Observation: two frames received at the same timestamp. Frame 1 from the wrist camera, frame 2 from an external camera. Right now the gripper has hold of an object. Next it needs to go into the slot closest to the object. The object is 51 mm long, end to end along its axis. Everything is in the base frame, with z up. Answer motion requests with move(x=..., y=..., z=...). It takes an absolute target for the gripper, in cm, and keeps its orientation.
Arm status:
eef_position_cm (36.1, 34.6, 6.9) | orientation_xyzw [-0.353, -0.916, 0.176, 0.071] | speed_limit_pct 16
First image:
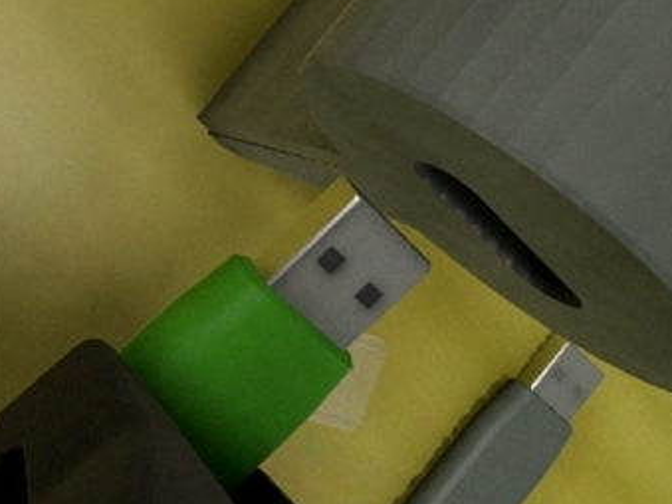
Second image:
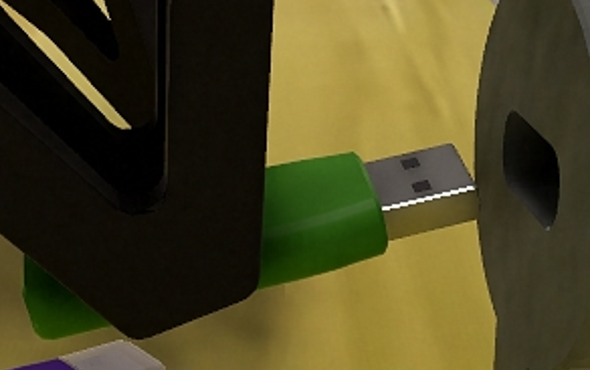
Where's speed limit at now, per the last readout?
16%

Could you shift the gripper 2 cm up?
move(x=36.1, y=34.6, z=8.9)
